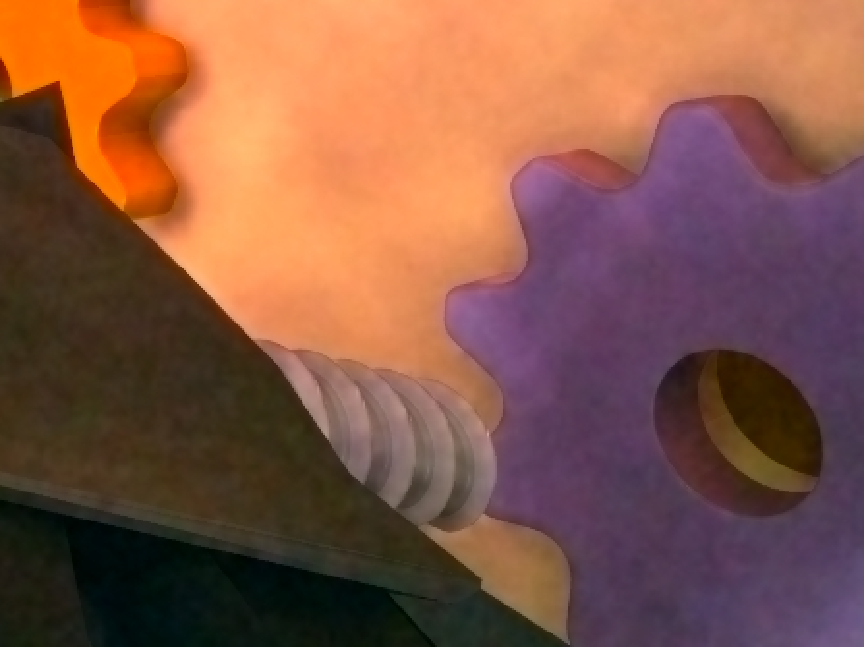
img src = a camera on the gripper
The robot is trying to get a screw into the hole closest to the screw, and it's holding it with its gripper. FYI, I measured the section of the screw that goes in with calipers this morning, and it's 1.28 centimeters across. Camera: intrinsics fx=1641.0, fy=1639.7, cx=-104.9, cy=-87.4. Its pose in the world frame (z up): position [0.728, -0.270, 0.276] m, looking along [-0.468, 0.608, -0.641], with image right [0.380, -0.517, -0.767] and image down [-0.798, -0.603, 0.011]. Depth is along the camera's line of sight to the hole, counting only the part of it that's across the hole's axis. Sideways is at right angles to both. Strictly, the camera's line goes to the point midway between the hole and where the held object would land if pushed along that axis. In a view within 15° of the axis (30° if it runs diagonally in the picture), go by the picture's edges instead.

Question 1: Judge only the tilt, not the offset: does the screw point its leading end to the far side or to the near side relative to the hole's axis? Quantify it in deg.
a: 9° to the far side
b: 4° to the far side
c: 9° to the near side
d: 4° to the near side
d
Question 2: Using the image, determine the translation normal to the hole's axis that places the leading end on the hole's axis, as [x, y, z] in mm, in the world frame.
[6.3, -9.1, 0.0]
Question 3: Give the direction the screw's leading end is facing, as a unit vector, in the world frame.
[-0.07, -0.40, -0.91]
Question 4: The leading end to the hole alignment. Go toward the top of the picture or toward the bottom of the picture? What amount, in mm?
Down, 6.6 mm
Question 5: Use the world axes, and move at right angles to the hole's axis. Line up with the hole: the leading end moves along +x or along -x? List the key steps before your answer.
Move toward the bottom of the picture ≈ 6.6 mm, along [-0.32, -0.95, 0.00]
Move to the far side ≈ -8.9 mm, along [-0.95, 0.32, 0.00]
x: 6.6 × -0.32 + -8.9 × -0.95 = 6.3 mm
Answer: +x
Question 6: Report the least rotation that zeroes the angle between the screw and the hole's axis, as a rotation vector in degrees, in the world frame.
[23, -4, 0]
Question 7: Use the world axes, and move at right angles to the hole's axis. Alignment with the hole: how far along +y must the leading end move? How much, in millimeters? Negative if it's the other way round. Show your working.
Move toward the bottom of the picture ≈ 6.6 mm, along [-0.32, -0.95, 0.00]
Move to the far side ≈ -8.9 mm, along [-0.95, 0.32, 0.00]
y: 6.6 × -0.95 + -8.9 × 0.32 = -9.1 mm
Answer: -9.1
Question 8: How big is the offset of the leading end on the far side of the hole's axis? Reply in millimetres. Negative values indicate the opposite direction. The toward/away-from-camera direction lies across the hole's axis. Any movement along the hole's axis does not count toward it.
8.9
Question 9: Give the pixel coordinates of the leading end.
(451, 458)
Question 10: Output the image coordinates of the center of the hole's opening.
(734, 432)
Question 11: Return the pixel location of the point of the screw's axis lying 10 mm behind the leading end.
(352, 437)
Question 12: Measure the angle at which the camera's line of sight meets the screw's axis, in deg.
46°
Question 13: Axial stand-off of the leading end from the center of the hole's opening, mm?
24.1 mm
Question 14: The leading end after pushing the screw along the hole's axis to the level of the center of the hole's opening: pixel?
(603, 397)
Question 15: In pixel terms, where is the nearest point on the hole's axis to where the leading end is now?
(588, 503)
